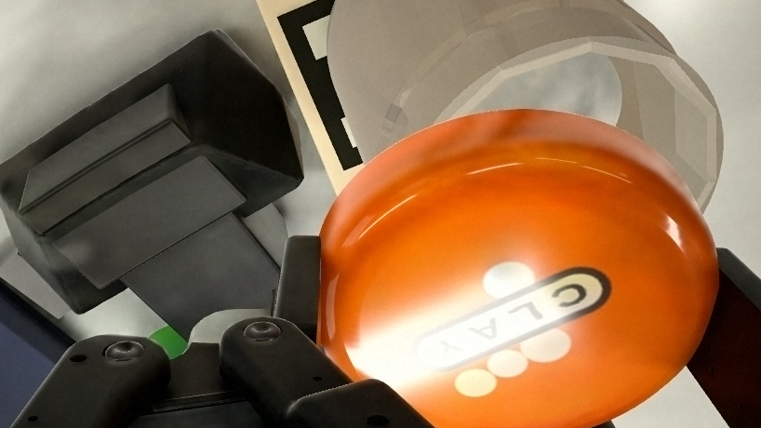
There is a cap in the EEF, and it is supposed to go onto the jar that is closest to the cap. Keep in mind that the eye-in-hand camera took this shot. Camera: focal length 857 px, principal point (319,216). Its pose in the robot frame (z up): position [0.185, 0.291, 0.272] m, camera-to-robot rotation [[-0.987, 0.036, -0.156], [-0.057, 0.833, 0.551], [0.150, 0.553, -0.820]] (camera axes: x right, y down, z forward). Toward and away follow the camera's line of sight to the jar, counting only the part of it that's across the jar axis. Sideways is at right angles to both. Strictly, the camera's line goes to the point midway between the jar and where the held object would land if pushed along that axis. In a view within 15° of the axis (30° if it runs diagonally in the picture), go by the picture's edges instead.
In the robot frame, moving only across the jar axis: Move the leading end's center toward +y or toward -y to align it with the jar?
-y
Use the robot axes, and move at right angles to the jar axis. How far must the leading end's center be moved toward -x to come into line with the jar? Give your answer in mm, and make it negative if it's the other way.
+15.5
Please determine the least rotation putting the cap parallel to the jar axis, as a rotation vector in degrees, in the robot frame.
[4, -11, 0]
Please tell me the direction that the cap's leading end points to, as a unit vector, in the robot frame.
[-0.20, -0.08, -0.98]
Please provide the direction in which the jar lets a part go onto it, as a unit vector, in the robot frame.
[0.00, 0.00, -1.00]
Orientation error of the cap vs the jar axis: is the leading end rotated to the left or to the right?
right
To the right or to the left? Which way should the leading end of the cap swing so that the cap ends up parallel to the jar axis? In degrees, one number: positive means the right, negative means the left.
-12
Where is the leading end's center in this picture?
(503,270)
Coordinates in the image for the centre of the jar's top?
(564,195)
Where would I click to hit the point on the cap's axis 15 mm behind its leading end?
(513,325)
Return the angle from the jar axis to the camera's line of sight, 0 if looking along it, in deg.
41 deg
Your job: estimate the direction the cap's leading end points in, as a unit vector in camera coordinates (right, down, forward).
[0.05, -0.61, 0.79]
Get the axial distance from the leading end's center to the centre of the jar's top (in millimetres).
12.3 mm
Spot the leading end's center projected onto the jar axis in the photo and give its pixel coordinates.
(589,230)
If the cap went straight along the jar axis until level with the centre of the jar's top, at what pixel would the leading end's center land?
(483,233)
